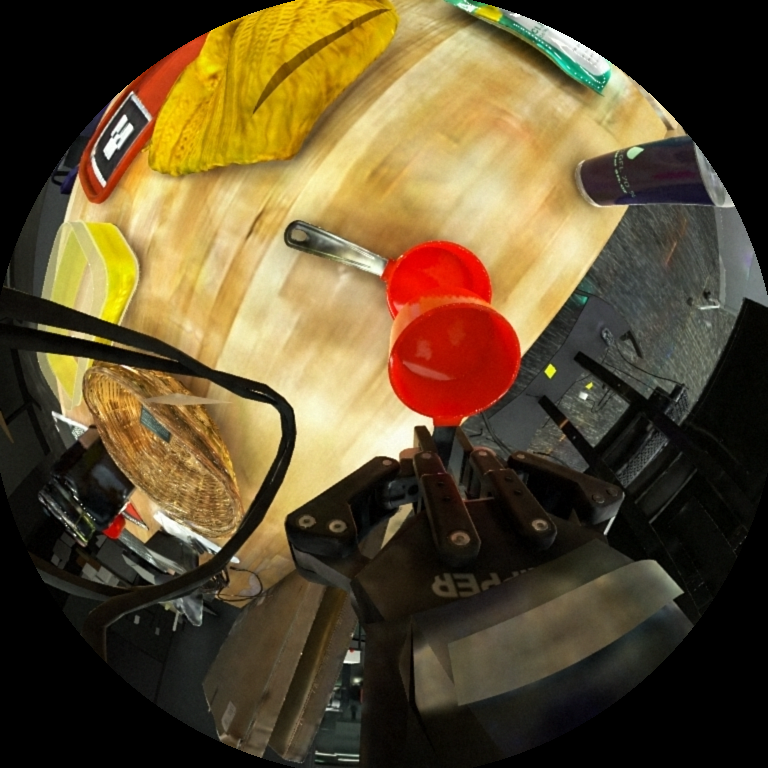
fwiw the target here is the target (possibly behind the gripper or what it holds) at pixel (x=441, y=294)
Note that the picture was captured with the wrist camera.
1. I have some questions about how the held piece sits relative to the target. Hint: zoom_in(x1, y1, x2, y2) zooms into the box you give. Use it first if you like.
zoom_in(280, 230, 530, 480)
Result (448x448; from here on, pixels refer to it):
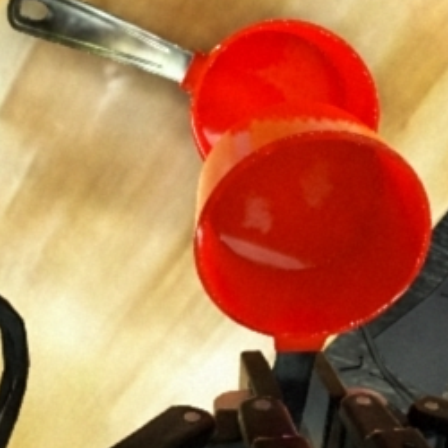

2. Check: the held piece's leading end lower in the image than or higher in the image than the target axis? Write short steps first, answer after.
Leading end at x=295, y=193, target at x=288, y=116
Gap along the axis ≈ 38.4 mm
Pushed straight in, it lands at x=273, y=163
Its miss has a component of 48.3 px down in the image
Scale that way ≈ 2.59 px/mm
Offset = 48.3 / 2.59 = 18.6 mm
So: Lower

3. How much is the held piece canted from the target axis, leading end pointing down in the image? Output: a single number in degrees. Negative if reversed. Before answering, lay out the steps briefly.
Leading end at x=295, y=193
30 mm back along its center line: x=317, y=244
If it were straight, that would be at x=320, y=228
The difference has a component of 17.1 px down in the image
At about 3.7 px/mm, that's 17.1 / 3.7 = 4.6 mm
Its tail end leans asin(4.6 / 30) = 9° that way, so its leading end points up in the image
So: -9
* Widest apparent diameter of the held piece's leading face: 190 px
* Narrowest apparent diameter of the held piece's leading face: 169 px
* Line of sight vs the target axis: 14 degrees
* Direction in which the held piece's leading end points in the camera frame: [0.00, -0.58, 0.82]
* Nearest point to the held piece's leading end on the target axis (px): x=314, y=134
